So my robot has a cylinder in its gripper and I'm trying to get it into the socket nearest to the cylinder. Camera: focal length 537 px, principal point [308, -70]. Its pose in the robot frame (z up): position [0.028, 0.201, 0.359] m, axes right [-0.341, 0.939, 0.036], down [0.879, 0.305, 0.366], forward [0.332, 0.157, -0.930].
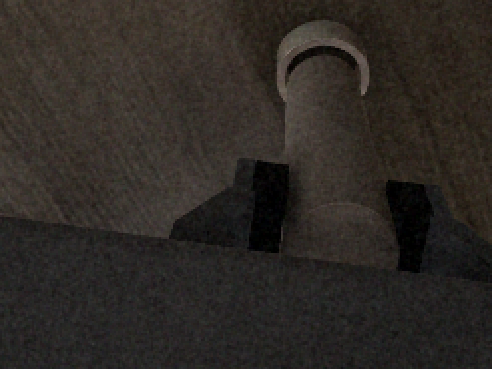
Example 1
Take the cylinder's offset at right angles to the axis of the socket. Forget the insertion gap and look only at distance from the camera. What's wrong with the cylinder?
Too close to the camera.
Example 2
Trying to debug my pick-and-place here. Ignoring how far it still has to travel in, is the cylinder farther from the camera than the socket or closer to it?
Closer
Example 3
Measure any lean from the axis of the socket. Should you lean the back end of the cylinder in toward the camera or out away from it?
away
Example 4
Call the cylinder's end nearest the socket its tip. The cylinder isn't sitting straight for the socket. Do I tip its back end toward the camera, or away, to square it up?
Away
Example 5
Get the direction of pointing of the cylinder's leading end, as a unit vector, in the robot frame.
[0.17, 0.08, -0.98]
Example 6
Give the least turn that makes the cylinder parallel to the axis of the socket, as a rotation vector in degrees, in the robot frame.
[-5, 10, 0]
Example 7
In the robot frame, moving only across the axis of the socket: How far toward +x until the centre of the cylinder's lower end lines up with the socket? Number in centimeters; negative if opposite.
+0.3
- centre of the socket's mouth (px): [322, 78]
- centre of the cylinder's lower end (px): [322, 87]
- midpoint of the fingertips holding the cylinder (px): [333, 190]
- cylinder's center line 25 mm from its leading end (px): [325, 120]
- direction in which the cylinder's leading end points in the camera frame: [-0.02, -0.19, 0.98]
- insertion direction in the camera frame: [-0.04, -0.37, 0.93]
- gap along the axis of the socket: 1.0 cm
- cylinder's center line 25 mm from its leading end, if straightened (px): [326, 131]
